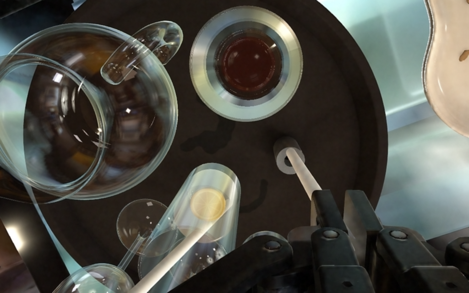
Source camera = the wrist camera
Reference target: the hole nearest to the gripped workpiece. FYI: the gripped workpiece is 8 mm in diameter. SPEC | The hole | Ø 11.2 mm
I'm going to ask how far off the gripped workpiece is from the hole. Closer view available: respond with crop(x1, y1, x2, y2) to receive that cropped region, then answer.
crop(250, 100, 350, 200)
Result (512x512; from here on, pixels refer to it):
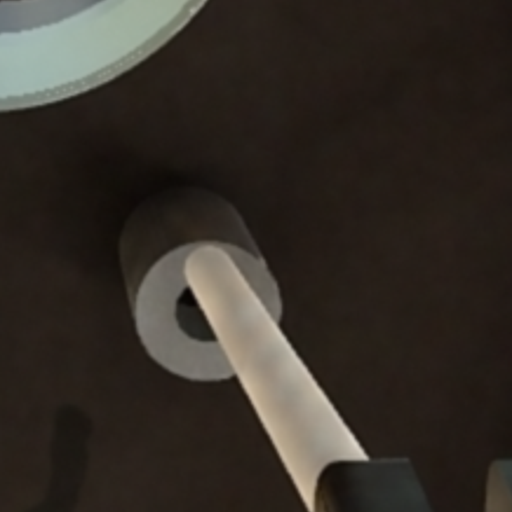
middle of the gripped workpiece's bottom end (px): [208, 269]
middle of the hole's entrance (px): [207, 311]
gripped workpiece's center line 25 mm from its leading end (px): [224, 295]
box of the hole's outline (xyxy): [175, 280, 239, 342]
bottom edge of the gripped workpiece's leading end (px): [207, 292]
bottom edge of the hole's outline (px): [206, 342]
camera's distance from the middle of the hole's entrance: 35.6 cm
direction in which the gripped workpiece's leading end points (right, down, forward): [0.04, -0.15, 0.99]
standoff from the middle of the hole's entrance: 6.9 mm
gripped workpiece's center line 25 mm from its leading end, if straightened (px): [223, 305]

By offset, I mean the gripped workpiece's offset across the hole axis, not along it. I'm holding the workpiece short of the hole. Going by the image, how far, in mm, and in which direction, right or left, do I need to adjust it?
0.8 mm, right

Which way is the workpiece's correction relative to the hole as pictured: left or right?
Right

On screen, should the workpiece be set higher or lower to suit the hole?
lower

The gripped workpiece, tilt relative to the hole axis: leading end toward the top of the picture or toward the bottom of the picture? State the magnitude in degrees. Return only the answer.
down, 3.6 deg

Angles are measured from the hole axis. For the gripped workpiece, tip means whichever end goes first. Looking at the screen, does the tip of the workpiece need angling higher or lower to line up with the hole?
Higher
